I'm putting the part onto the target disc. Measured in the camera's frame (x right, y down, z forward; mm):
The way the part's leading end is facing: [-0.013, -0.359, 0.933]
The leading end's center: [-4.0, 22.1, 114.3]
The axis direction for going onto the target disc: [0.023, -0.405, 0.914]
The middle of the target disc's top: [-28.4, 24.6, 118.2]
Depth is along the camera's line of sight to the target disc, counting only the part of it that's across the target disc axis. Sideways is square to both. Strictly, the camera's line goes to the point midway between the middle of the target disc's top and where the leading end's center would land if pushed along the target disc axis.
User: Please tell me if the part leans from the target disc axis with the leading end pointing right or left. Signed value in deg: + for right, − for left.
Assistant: -1

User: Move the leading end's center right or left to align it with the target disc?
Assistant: Left

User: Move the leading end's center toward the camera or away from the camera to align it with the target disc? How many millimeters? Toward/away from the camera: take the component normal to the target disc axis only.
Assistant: 10 mm away

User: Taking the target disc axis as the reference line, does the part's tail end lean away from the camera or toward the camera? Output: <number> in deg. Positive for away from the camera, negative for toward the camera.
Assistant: -3
